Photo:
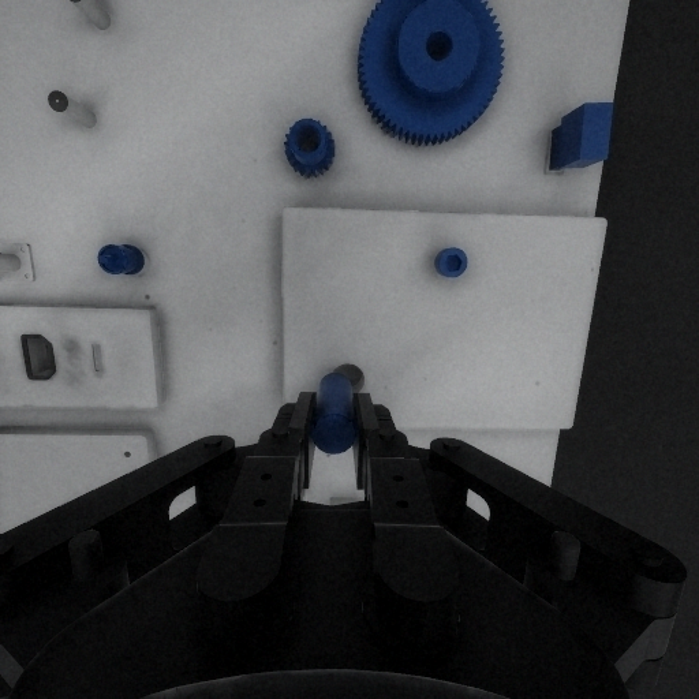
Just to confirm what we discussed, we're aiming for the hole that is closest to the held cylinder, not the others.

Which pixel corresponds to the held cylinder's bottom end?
(335, 387)
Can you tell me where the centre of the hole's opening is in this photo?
(347, 380)
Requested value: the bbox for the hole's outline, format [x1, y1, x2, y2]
[330, 363, 364, 396]
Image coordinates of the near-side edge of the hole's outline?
(346, 363)
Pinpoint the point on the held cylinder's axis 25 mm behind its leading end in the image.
(334, 407)
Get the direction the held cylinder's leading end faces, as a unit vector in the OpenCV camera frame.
[-0.03, -0.24, 0.97]
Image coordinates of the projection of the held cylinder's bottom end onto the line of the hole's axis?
(347, 382)
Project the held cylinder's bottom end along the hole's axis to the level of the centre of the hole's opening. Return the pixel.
(335, 385)
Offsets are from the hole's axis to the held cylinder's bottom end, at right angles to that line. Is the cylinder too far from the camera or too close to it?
Too far from the camera, by 2.5 mm.
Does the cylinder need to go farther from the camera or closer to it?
Closer to the camera, by 2.5 mm.
